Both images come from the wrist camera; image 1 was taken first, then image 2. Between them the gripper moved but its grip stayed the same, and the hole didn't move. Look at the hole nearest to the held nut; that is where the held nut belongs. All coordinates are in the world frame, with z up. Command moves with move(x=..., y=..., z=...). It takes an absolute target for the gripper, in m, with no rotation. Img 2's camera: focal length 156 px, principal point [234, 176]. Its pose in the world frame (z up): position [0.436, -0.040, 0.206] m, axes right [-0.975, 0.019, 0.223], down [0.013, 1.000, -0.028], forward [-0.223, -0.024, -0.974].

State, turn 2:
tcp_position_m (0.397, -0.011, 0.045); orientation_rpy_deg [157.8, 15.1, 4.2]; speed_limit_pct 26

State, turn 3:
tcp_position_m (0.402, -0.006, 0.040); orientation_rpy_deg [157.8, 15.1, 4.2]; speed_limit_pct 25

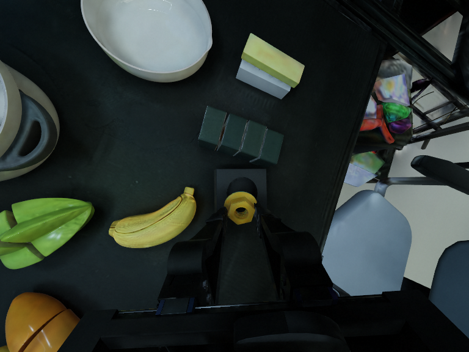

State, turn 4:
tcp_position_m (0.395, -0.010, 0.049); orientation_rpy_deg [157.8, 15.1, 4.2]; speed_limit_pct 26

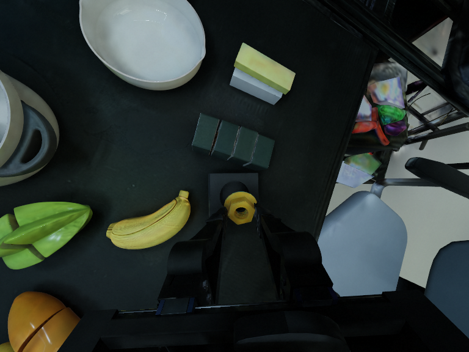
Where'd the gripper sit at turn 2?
(0.397, -0.011, 0.045)
